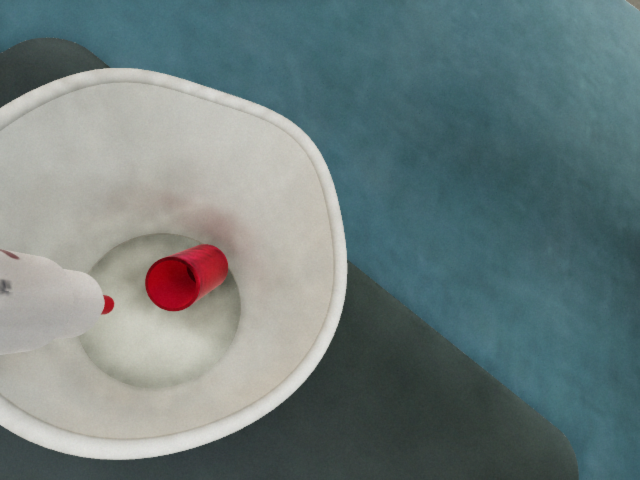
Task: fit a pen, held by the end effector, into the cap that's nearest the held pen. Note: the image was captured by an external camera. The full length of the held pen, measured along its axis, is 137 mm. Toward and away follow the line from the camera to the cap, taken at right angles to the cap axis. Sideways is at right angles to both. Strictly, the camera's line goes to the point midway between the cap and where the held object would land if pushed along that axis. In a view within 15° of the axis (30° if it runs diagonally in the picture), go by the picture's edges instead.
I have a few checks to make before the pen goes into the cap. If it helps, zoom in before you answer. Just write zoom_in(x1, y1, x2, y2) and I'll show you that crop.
zoom_in(10, 180, 240, 410)
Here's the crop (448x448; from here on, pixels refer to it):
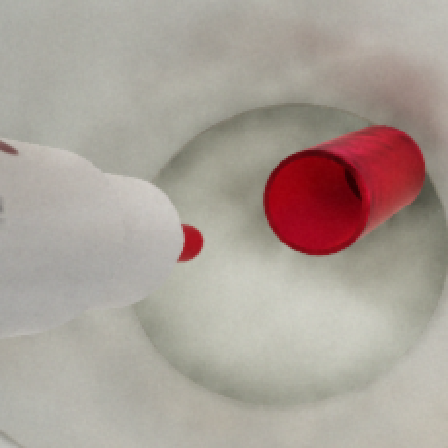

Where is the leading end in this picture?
(190, 243)

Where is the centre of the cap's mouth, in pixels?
(315, 203)

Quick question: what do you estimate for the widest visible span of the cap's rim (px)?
95 px

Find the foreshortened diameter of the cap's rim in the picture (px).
91 px

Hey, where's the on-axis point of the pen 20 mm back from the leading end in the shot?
(67, 239)

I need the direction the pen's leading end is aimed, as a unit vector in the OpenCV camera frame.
[0.02, 0.17, 0.99]

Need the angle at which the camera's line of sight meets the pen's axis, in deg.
28°

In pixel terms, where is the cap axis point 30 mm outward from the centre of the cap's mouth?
(205, 260)

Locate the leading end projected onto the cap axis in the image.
(208, 259)

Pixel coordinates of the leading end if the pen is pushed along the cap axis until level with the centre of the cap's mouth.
(302, 191)

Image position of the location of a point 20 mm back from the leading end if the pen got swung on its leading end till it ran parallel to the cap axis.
(60, 304)

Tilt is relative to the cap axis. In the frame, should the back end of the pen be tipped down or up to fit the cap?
down

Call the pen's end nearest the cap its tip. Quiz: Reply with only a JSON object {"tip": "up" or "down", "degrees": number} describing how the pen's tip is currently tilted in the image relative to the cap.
{"tip": "down", "degrees": 13}

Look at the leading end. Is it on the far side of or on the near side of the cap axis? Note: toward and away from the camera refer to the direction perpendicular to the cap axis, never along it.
far side

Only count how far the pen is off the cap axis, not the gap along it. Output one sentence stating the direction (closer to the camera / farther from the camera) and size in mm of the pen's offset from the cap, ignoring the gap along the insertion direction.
The pen is 0.9 mm farther from the camera.

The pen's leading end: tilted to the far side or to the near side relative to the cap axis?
far side

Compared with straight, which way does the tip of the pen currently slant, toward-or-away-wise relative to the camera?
Away from the camera
